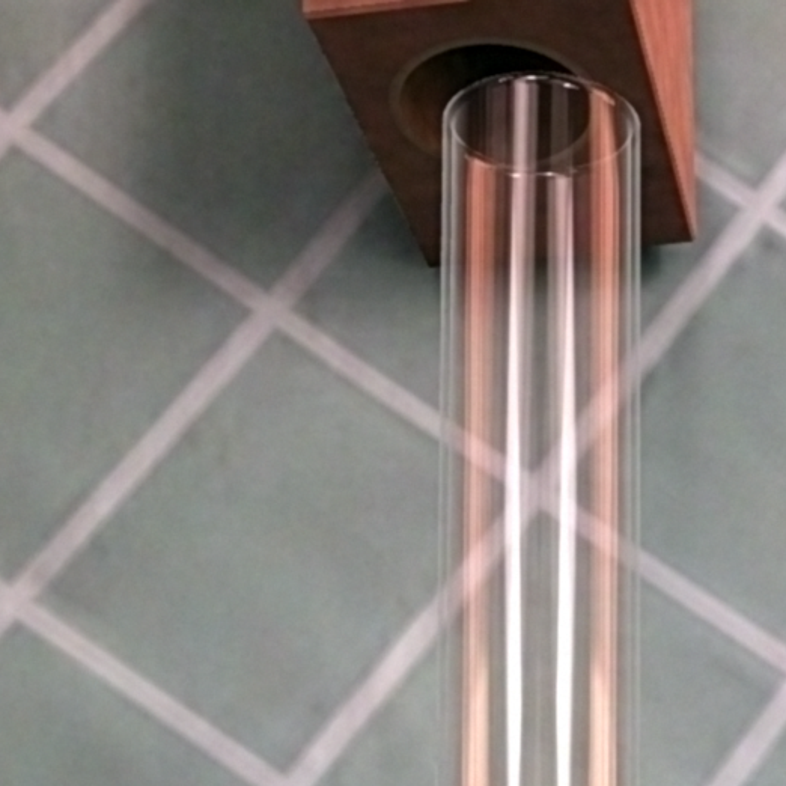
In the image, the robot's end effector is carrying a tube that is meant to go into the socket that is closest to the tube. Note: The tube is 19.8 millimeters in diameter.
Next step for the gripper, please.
Tilt the tube's back end 7 degrees nearer to the camera, pivoting on its leading end. Shift the tube 5 mm to the left and 12 mm further from the camera. Then slide it straight in.

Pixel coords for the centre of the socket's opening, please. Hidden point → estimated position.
(496, 107)

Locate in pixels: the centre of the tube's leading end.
(542, 122)

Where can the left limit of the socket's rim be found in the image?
(399, 103)

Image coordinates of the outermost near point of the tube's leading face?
(543, 69)

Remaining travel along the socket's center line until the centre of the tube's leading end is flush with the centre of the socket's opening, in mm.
11 mm

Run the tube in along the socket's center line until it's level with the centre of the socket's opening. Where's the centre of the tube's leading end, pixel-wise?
(541, 32)

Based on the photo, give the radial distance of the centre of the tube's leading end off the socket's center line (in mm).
13 mm
